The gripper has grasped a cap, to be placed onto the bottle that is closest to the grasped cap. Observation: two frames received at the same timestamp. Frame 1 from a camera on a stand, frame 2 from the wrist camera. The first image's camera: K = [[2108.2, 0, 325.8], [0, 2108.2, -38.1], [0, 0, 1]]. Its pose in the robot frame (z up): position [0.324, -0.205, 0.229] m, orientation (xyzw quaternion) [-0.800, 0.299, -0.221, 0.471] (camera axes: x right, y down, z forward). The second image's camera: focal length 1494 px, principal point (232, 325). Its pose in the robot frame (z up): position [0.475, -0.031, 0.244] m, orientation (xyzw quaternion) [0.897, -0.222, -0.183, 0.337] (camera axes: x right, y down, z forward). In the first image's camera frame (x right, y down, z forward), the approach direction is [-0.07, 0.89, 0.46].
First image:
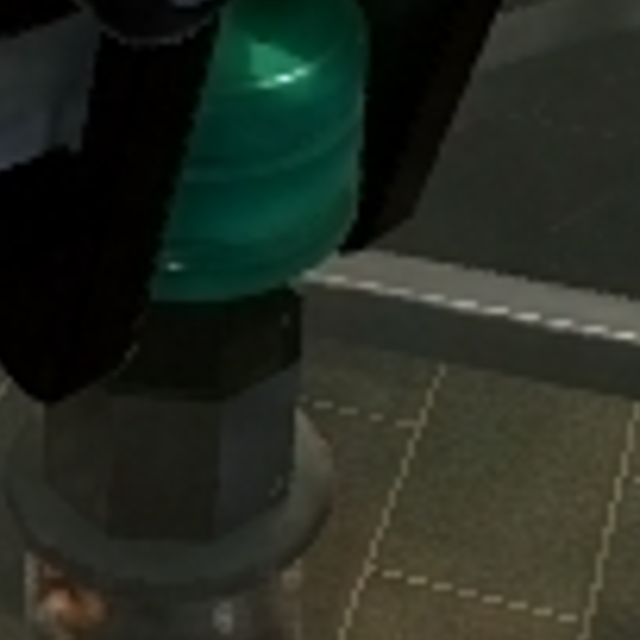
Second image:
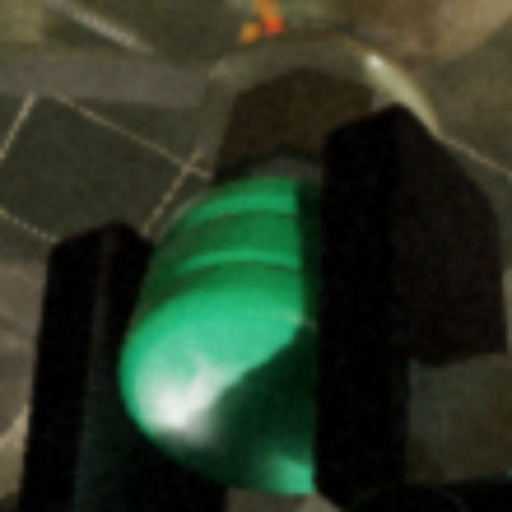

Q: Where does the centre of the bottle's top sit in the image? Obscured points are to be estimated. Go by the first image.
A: (177, 318)
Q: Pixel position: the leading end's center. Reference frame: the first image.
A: (185, 201)
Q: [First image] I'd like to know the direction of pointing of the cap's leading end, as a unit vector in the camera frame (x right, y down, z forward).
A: [-0.07, 0.88, 0.46]
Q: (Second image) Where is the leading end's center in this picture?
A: (287, 279)
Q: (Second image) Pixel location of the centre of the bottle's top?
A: (296, 227)
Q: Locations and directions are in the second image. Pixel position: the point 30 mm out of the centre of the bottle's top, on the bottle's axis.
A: (245, 448)
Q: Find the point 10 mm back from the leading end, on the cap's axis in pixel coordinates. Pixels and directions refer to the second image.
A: (270, 353)
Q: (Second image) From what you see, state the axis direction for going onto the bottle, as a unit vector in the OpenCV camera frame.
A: [0.18, -0.69, 0.71]
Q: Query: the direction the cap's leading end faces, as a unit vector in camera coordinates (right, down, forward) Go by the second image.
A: [0.18, -0.69, 0.70]
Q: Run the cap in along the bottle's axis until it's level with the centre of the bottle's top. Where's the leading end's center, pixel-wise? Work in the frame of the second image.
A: (301, 215)
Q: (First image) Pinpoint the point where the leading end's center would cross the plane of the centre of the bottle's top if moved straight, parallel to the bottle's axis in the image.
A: (180, 305)
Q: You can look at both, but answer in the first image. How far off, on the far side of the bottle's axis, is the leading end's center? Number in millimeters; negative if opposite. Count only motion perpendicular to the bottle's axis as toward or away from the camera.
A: 2
